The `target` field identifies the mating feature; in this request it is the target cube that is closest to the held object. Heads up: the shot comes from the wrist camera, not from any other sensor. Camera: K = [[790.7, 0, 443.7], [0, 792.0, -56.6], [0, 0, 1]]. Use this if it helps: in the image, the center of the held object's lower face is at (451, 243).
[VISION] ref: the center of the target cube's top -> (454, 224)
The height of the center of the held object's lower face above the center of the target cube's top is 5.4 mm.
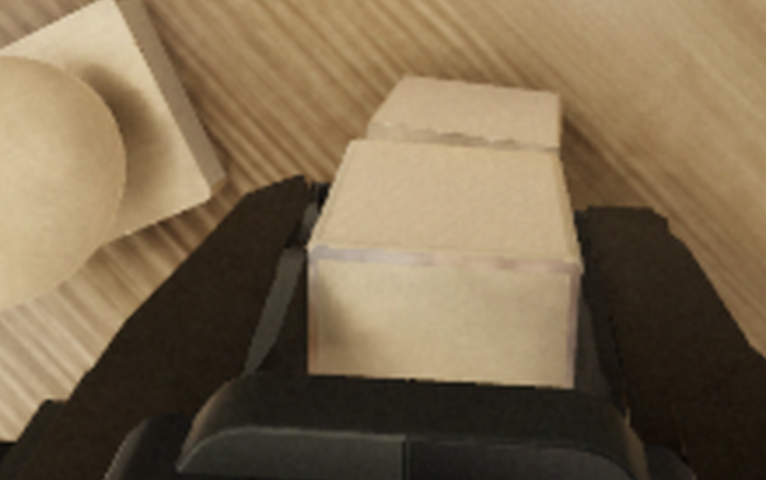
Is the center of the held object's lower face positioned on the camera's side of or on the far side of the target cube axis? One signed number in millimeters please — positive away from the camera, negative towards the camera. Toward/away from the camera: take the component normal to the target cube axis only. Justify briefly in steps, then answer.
Leading end at (451, 243), target cube at (454, 224)
Gap along the axis ≈ 5.4 mm
Pushed straight on, it lands at (455, 227)
Its miss has a component of 2.2 px away from the camera
Scale that way ≈ 6.13 px/mm
Offset = 2.2 / 6.13 = 0.4 mm
Final answer: 0.4

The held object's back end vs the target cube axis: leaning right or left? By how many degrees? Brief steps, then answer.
Leading end at (451, 243)
20 mm back along its center line: (444, 328)
If it were straight, that would be at (429, 317)
The difference has a component of 17.6 px right
At about 8.17 px/mm, that's 17.6 / 8.17 = 2.2 mm
Its back end leans asin(2.2 / 20) = 6° that way, so its leading end points left
Final answer: 6 degrees right

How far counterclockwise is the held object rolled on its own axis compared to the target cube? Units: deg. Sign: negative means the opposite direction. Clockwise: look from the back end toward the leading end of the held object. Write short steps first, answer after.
Across its leading end, its midline runs from (346, 234) to (557, 251)
Matched to the target cube, that would run from (346, 233) to (557, 252)
So it's rolled about 1° counterclockwise
Final answer: 1

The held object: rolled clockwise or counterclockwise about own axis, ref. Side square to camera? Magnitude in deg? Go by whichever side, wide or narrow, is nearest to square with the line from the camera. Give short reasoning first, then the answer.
Across its leading end, its midline runs from (346, 234) to (557, 251)
Square to the camera, that would run from (346, 233) to (557, 252)
So it's rolled about 1° counterclockwise
Final answer: 1 degree counterclockwise

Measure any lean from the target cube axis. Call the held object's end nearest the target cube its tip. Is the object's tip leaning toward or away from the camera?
It's leaning toward the camera.

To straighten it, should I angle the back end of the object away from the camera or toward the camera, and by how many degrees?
Toward the camera, 2 degrees

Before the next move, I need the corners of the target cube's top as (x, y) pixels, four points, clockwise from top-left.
(365, 121), (562, 146), (544, 327), (352, 297)

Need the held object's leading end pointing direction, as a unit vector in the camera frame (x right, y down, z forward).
[0.05, -0.15, 0.99]

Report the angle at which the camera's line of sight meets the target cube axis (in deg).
26

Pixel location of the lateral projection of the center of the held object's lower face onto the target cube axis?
(449, 240)
